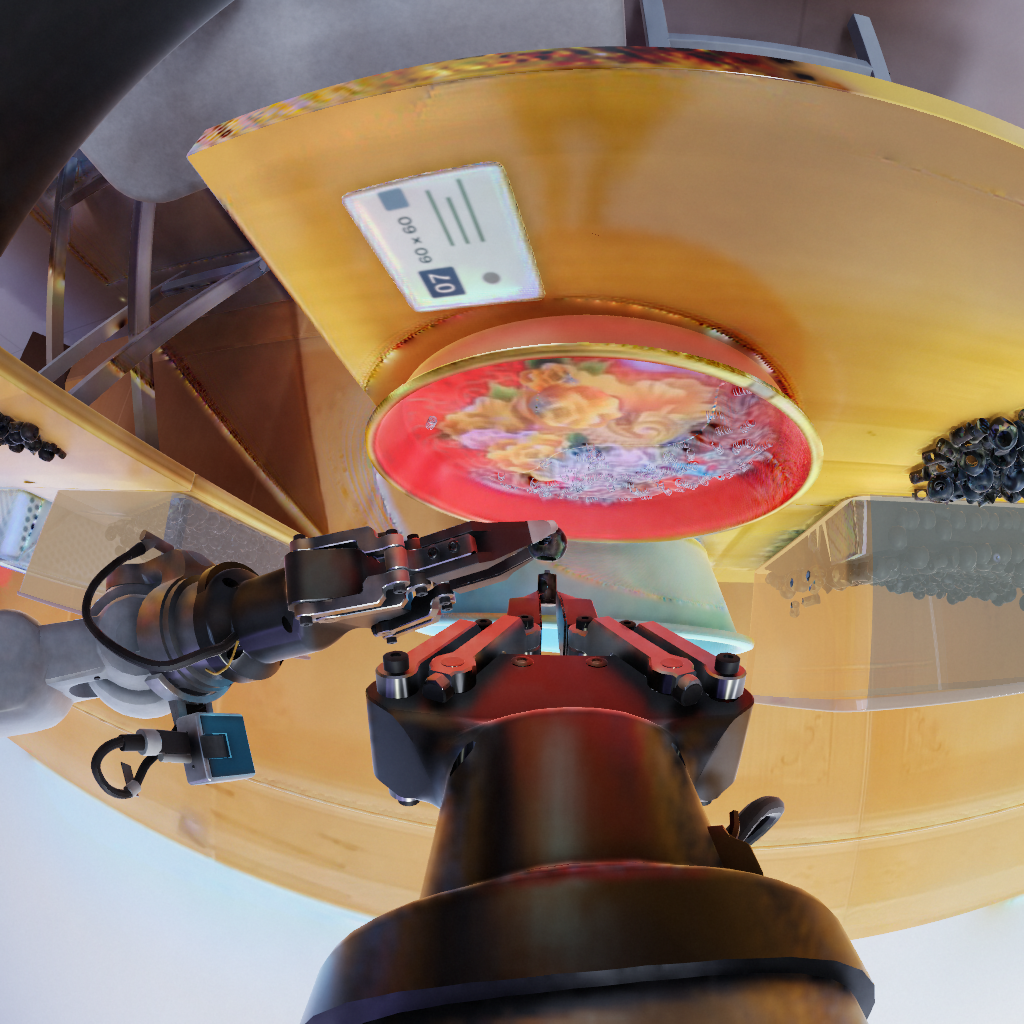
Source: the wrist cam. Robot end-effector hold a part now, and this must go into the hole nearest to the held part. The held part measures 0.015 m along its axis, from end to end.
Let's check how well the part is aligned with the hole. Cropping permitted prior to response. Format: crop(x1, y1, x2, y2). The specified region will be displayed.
crop(520, 510, 620, 610)
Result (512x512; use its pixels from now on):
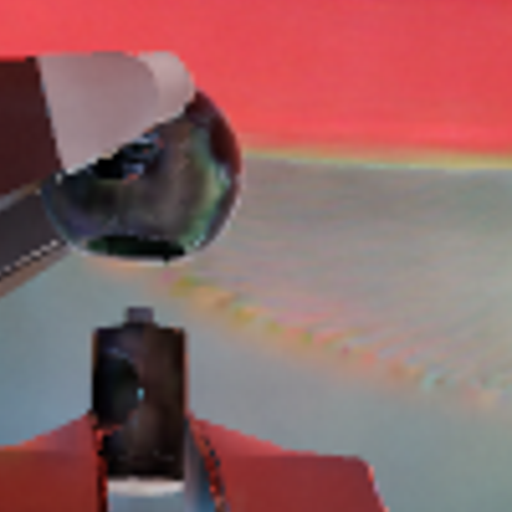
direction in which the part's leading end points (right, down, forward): [0.02, -0.95, 0.31]
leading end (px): (139, 309)
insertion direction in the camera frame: [0.09, -0.95, 0.30]
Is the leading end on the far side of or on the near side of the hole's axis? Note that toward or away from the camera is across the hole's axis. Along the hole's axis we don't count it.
near side
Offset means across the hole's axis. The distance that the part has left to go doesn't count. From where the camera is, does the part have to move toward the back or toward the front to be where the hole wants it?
back
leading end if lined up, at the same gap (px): (129, 318)
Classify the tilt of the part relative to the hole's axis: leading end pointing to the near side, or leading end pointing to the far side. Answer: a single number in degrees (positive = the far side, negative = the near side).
0
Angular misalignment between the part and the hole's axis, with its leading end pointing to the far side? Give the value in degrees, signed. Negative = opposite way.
0
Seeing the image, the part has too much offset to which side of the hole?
The right
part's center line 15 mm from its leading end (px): (138, 482)
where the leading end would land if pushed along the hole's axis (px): (145, 237)
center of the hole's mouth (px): (134, 247)
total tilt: 4 degrees
